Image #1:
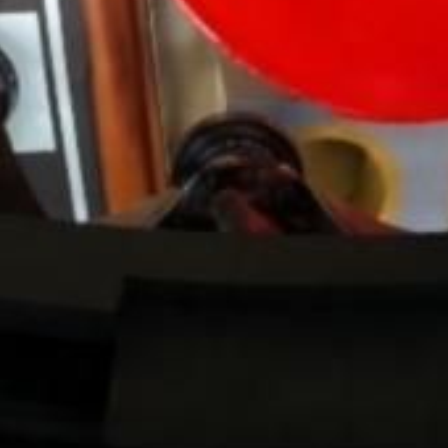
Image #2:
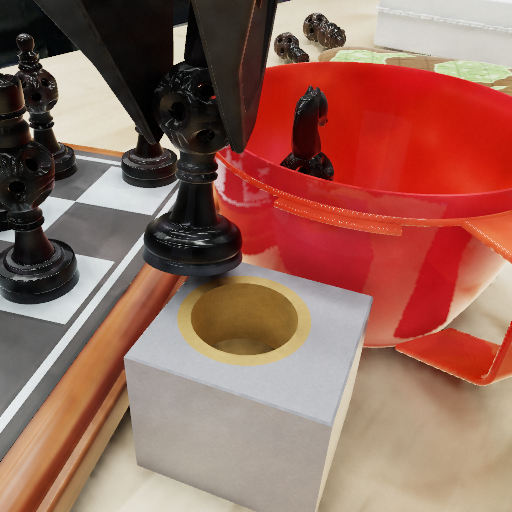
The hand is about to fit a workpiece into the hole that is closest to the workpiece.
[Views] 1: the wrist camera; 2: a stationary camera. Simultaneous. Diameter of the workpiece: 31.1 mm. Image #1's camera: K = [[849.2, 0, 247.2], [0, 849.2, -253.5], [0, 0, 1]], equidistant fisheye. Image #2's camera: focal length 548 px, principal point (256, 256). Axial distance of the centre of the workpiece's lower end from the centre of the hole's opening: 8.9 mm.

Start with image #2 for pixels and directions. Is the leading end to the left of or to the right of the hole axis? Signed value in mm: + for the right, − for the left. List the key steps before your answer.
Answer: Leading end at (193, 256), hole at (244, 316)
Gap along the axis ≈ 8.9 mm
Pushed straight in, it lands at (193, 278)
Its miss has a component of 51.8 px to the left
Scale that way ≈ 3.24 px/mm
Offset = 51.8 / 3.24 = 16.0 mm
Final answer: -16.0

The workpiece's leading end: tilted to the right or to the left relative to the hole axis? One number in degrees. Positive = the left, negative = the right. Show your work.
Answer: Leading end at (193, 256)
50 mm back along its center line: (199, 90)
If it were straight, that would be at (190, 99)
The difference has a component of 7.7 px to the right
At about 3.75 px/mm, that's 7.7 / 3.75 = 2.1 mm
Its rear end leans asin(2.1 / 50) = 2° that way, so its leading end points to the left
Final answer: +2

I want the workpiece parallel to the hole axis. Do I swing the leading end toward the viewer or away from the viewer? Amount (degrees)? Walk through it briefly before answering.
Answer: If it were straight, the workpiece would be seen about 55° from end-on
It's seen about 66° from end-on
Its rear end leans 66 - 55 = 11° away from the viewer, so its leading end points toward the viewer
Final answer: 11 degrees away

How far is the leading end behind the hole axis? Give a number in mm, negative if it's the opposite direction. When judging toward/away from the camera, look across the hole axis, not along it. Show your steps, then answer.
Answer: Image #2: leading end at (193, 256), hole at (244, 316)
Image #1: leading end at (237, 175), hole at (323, 196)
Let g be the gap along the axis, d the offset away from image #2's camera, and s the offset to the right in image #2
s ≈ -16.0 mm
In image #2 it looks 17.9 mm out along the axis: 0.75 g + 0.66 d + 0.04 s = 17.9
In image #1 it looks -12.0 mm out along the axis: 0.45 g - 0.89 d - 0.02 s = -12.0
Solving: g = 8.7 mm, d = 18.2 mm
Final answer: +18.2
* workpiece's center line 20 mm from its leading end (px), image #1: (240, 193)
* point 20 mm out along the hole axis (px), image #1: (337, 231)
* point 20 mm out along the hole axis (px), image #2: (247, 261)
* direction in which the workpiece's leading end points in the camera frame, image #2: [-0.08, 0.91, 0.40]
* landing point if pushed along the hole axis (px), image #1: (234, 161)

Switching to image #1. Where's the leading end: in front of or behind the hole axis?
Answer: in front

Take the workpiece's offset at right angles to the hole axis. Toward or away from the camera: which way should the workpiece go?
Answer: Away from the camera
